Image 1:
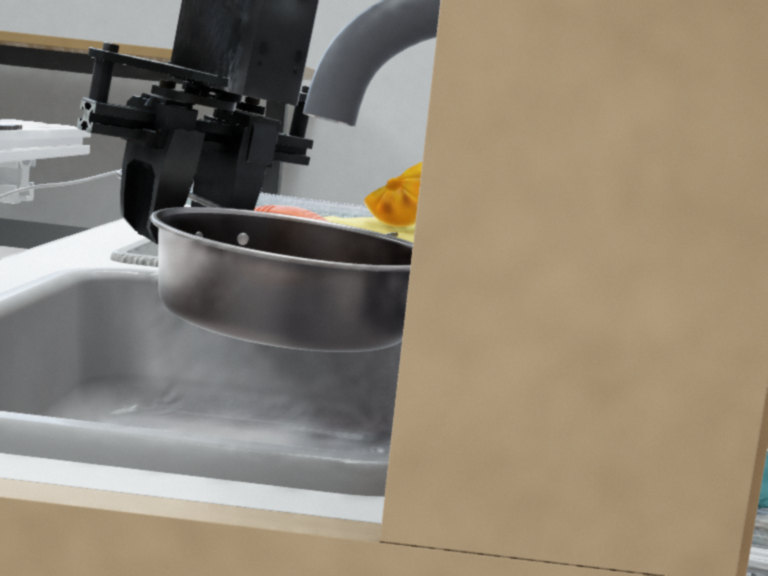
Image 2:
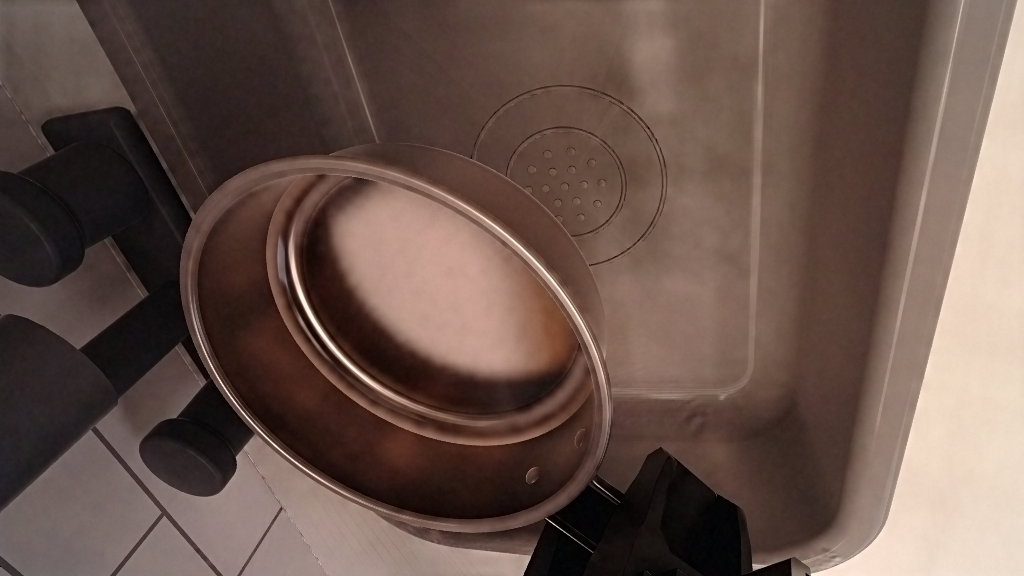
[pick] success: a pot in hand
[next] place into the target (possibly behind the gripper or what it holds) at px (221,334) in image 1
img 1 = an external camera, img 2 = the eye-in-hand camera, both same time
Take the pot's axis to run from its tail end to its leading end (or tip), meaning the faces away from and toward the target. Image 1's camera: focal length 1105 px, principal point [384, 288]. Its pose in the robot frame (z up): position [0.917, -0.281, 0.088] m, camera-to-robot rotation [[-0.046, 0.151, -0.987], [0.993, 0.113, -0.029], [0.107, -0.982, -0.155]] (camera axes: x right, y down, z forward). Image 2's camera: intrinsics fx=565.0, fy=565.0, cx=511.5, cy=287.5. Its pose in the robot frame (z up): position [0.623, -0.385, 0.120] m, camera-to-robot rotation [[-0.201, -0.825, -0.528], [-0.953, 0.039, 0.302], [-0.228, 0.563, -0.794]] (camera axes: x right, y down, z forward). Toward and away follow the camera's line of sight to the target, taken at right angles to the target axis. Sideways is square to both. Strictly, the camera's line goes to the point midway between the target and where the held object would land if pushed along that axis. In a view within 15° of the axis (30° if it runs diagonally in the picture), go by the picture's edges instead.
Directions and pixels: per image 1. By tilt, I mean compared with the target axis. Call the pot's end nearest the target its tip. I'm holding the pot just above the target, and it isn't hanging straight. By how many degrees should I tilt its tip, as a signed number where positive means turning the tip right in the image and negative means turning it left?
2.9°
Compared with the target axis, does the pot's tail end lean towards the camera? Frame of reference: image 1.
yes
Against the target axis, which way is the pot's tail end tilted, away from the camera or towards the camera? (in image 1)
towards
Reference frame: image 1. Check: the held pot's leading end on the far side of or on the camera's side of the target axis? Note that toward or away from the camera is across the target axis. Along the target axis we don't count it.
camera's side
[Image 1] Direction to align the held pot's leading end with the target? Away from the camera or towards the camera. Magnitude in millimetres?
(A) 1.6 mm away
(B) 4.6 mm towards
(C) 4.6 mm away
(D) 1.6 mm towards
C
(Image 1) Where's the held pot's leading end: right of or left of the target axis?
right
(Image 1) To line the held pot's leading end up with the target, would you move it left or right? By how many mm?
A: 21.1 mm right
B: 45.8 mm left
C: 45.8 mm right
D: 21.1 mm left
D
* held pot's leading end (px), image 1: [285, 320]
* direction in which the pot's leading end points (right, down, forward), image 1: [-0.16, 0.97, 0.18]
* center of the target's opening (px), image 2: [526, 288]
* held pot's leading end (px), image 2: [436, 304]
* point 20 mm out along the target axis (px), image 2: [508, 339]
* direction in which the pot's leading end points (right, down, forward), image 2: [0.28, -0.55, 0.79]
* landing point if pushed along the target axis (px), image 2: [446, 286]
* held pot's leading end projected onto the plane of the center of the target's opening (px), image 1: [283, 342]
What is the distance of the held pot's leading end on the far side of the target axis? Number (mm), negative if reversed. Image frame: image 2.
10.7
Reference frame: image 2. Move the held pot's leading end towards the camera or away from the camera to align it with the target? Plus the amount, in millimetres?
10.7 mm towards
